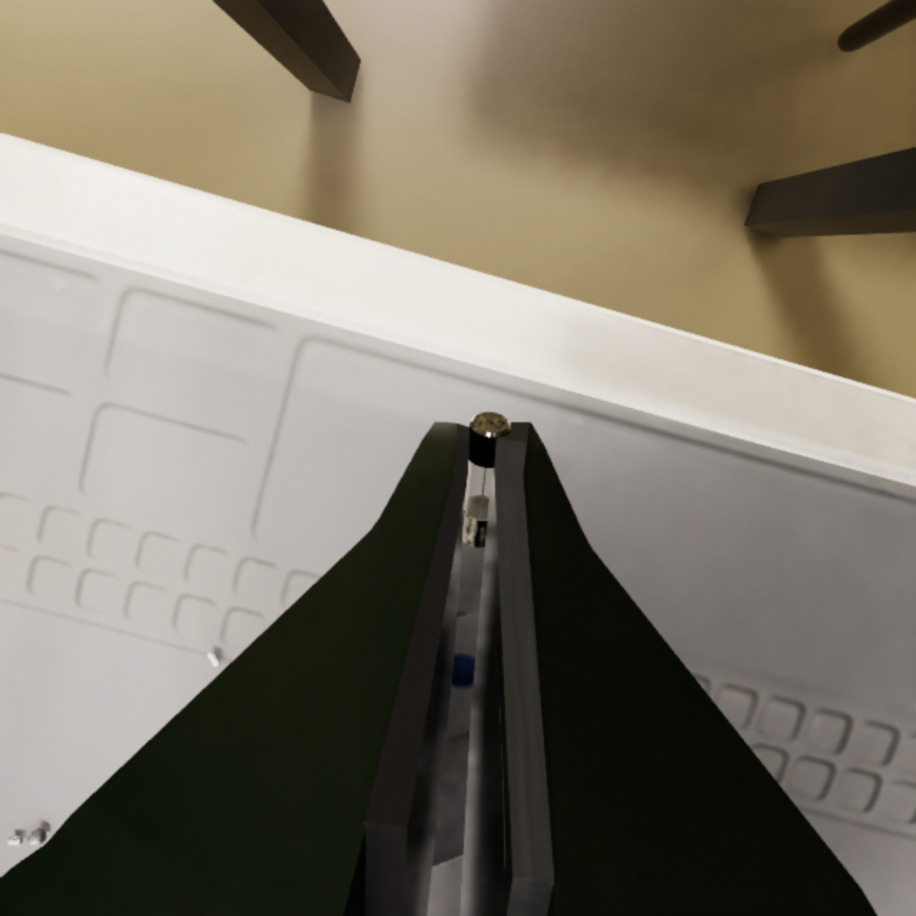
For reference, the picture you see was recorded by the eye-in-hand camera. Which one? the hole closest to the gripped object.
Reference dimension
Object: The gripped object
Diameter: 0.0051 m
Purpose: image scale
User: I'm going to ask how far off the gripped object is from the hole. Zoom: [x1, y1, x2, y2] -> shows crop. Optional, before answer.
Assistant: [280, 270, 700, 690]
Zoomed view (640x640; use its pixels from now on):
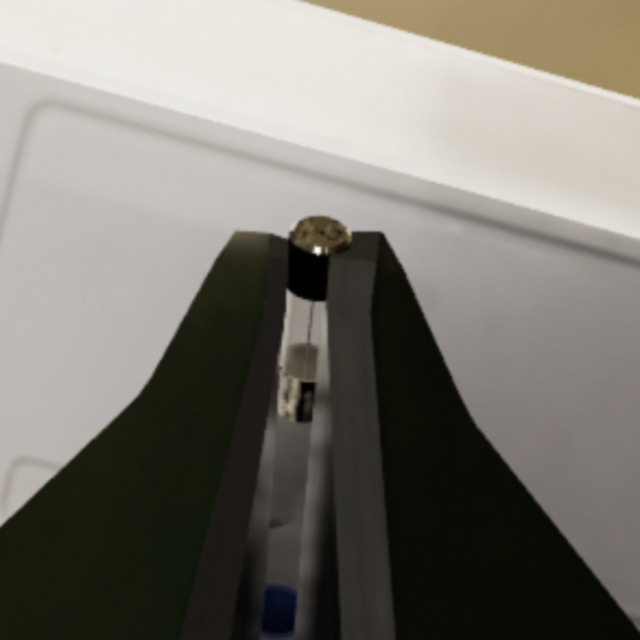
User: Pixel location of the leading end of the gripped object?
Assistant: (300, 406)
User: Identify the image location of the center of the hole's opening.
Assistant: (274, 610)
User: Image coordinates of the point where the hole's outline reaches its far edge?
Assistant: (277, 588)
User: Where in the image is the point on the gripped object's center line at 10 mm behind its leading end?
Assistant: (310, 320)
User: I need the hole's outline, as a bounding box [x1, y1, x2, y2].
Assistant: [244, 588, 305, 633]
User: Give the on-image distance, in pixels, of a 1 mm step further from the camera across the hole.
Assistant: 7.4
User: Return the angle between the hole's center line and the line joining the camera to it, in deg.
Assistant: 44
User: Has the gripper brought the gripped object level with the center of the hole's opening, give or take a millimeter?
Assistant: no
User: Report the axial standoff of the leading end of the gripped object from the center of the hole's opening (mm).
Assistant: 26.2
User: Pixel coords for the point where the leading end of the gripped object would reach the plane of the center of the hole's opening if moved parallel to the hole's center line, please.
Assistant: (277, 611)
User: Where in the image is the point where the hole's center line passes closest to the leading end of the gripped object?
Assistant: (297, 405)
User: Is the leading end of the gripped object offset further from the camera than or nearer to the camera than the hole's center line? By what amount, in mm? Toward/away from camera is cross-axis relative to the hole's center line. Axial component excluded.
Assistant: 0.0 mm
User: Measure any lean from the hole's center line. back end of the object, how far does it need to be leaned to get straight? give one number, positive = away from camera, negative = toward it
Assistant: +5°
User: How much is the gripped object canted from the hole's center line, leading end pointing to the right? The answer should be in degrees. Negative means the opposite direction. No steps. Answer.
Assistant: 0
